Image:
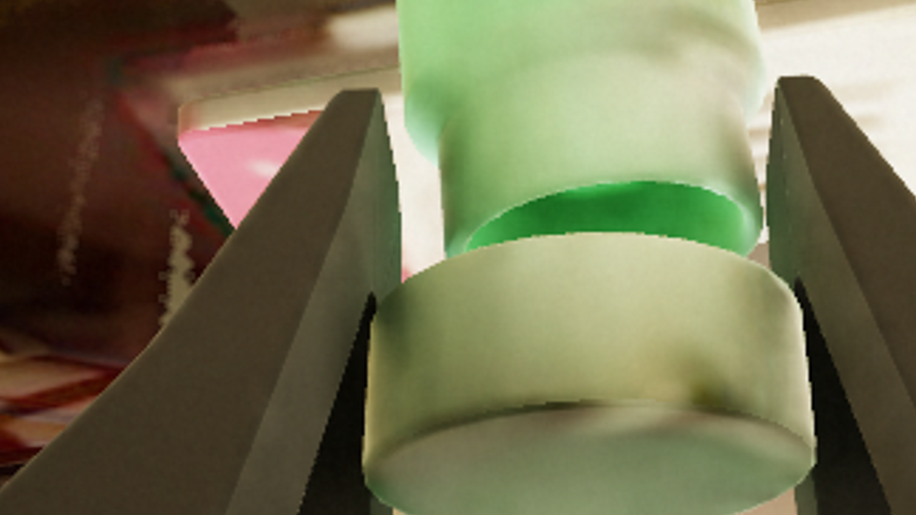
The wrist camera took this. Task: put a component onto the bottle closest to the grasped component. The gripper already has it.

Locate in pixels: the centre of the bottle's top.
[607, 252]
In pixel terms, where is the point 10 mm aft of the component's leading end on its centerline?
[592, 466]
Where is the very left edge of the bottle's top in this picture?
[445, 273]
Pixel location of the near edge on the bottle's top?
[599, 176]
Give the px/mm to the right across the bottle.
12.9
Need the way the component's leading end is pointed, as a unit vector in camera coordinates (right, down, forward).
[-0.06, -0.86, 0.51]
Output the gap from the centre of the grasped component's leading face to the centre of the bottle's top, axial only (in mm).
9.0 mm
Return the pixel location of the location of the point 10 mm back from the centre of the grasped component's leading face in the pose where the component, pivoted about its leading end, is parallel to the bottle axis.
[605, 465]
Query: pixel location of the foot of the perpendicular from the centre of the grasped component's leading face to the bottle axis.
[621, 360]
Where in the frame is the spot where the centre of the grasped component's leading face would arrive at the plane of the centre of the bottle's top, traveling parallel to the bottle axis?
[574, 209]
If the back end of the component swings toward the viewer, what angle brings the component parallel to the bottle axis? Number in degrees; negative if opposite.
-1.1
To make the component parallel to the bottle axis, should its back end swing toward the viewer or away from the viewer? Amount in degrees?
Away, 1.1 degrees
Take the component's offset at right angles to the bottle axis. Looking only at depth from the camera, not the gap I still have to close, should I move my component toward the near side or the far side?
Toward the far side.
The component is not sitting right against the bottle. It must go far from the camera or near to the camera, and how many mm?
Far from the camera, by 7.9 mm.
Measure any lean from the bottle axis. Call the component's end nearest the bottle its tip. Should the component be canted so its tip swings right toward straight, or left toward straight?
Left
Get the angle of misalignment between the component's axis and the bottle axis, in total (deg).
5.1 degrees
